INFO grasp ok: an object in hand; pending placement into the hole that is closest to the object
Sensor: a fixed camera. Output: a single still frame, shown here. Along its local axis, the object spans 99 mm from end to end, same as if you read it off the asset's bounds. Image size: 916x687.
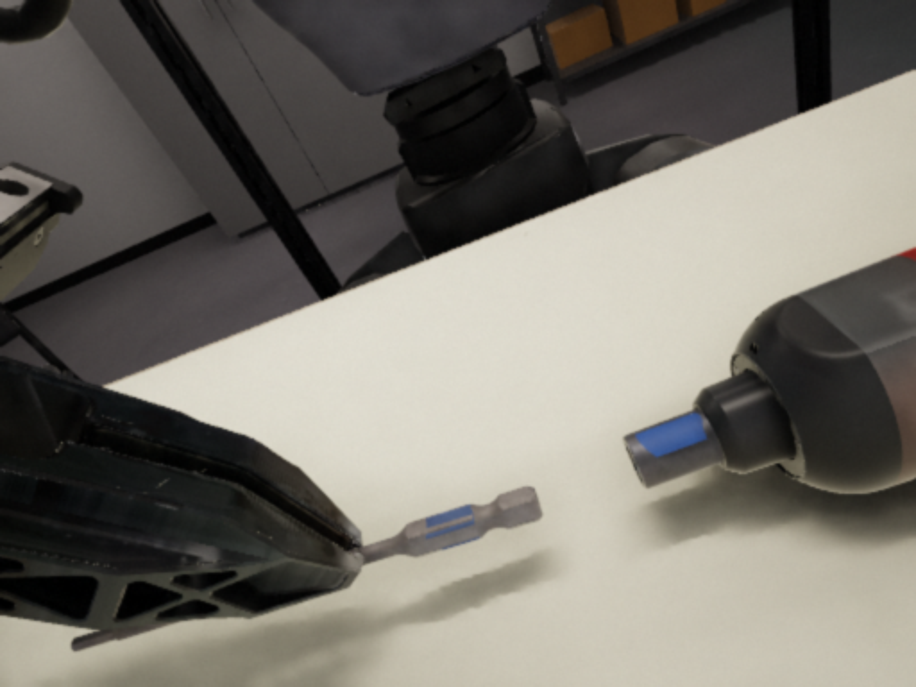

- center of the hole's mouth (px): (633, 463)
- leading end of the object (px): (538, 501)
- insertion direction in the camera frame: [0.92, -0.38, -0.13]
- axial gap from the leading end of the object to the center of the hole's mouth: 19.1 mm
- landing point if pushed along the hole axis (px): (635, 466)
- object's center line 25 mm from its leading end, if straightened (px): (419, 545)
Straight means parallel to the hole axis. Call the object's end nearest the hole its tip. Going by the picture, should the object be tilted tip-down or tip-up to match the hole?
tip-up
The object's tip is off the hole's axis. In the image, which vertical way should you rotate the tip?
Up
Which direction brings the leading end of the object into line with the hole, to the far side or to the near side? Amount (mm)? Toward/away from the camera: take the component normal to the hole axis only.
Can't tell exactly from this view: somewhere between 11.0 mm to the near side and 11.0 mm to the far side. A closer look or another angle would help.
